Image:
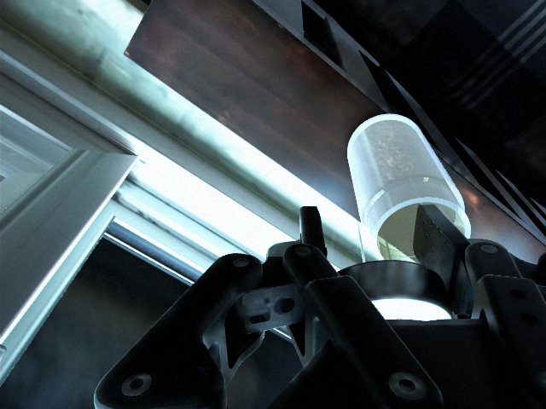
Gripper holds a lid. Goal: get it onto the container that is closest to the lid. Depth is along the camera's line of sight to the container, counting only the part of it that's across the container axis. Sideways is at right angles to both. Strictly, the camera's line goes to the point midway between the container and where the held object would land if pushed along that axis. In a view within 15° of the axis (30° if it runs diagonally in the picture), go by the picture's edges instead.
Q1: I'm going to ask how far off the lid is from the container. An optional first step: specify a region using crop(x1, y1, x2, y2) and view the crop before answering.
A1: crop(210, 99, 520, 409)
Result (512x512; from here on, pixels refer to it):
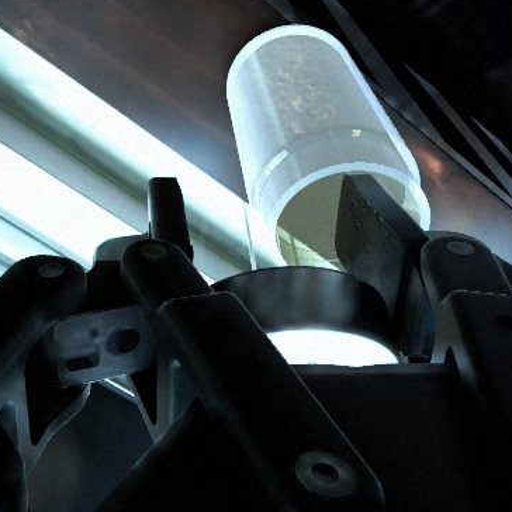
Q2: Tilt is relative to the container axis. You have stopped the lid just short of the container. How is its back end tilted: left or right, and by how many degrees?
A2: Left, 4°
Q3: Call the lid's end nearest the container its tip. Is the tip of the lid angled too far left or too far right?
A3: Too far right
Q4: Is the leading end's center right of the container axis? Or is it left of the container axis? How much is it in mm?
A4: 21 mm left
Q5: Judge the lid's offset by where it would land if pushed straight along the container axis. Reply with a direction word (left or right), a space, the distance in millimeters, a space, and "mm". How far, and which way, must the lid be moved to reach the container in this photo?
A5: right 21 mm
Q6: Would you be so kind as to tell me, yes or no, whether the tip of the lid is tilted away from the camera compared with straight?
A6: No
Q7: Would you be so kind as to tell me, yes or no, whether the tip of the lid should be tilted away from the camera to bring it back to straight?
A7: Yes
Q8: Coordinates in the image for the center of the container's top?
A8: (347, 229)
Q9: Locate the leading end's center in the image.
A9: (278, 322)
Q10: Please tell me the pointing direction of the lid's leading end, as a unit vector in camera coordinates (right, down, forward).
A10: [0.02, -0.75, 0.66]
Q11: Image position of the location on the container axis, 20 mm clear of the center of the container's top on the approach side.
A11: (369, 285)
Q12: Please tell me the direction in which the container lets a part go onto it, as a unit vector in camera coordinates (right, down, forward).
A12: [0.05, -0.53, 0.84]
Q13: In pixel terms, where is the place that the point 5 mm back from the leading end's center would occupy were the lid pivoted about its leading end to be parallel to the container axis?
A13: (282, 339)
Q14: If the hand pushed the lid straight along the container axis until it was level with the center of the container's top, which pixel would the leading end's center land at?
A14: (260, 244)
